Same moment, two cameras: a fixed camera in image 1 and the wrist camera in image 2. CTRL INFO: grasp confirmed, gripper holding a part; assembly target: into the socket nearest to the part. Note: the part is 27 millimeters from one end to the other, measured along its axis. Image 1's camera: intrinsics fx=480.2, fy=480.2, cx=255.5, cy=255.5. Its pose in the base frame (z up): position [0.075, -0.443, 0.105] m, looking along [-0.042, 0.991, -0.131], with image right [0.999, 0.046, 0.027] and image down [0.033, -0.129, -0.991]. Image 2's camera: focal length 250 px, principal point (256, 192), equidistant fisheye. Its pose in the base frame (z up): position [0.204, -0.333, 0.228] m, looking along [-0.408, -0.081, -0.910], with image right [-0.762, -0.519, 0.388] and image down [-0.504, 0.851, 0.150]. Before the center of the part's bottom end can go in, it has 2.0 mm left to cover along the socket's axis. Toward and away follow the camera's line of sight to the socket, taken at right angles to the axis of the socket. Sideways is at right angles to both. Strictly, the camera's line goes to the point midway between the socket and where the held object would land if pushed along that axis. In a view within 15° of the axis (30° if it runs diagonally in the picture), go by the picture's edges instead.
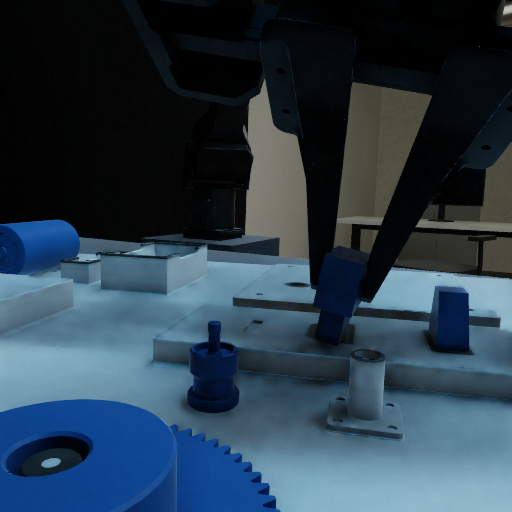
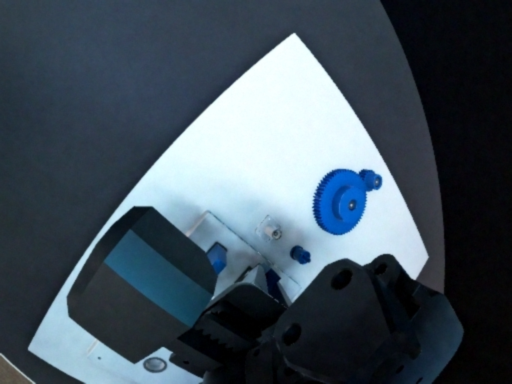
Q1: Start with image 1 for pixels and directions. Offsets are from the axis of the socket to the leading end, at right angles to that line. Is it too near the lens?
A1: Yes
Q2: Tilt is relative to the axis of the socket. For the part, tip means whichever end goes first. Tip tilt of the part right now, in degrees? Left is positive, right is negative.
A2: +10°
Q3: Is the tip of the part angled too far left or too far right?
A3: Too far left
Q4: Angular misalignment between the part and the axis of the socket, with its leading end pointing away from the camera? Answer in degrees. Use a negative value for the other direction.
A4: 4
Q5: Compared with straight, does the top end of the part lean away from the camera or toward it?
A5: toward
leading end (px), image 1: (330, 334)
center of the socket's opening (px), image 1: (331, 331)
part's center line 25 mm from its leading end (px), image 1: (349, 259)
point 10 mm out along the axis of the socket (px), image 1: (332, 303)
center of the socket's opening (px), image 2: (246, 281)
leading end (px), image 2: (254, 272)
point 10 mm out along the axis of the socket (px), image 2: (250, 286)
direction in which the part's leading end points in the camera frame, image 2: [-0.30, 0.01, 0.95]
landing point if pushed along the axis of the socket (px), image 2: (253, 271)
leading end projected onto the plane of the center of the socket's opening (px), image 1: (330, 340)
